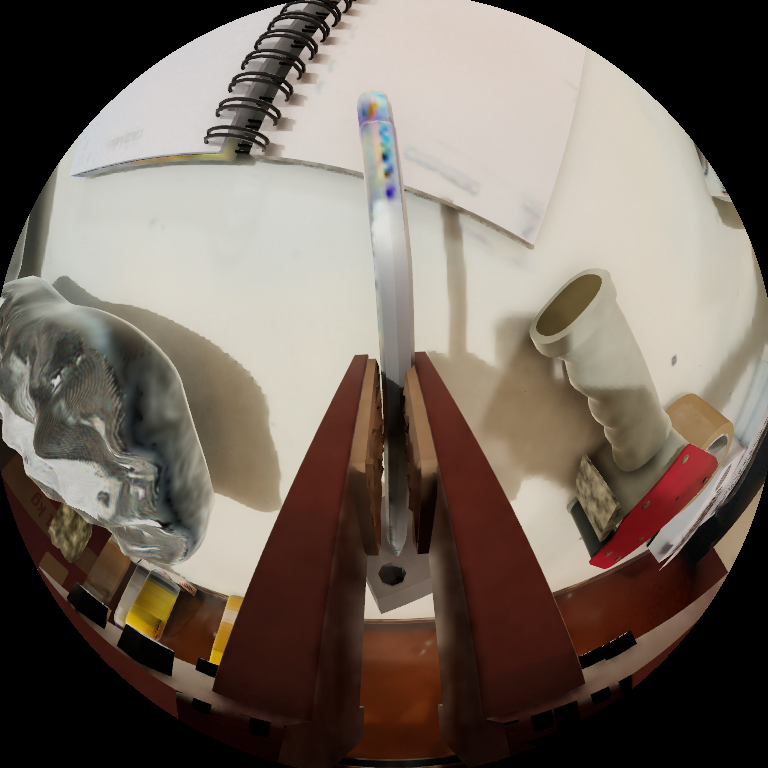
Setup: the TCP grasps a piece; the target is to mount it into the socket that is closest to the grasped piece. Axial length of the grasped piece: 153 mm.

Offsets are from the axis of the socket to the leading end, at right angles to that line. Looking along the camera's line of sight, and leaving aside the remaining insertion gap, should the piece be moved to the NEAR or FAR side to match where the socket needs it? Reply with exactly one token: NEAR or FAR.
NEAR
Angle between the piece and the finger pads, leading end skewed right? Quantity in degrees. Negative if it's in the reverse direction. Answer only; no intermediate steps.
0
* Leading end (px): (397, 555)
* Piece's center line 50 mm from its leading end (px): (394, 480)
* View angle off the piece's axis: 28 degrees
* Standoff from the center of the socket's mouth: 0.0010 m
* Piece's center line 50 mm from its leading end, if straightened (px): (393, 481)
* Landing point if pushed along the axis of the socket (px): (397, 556)
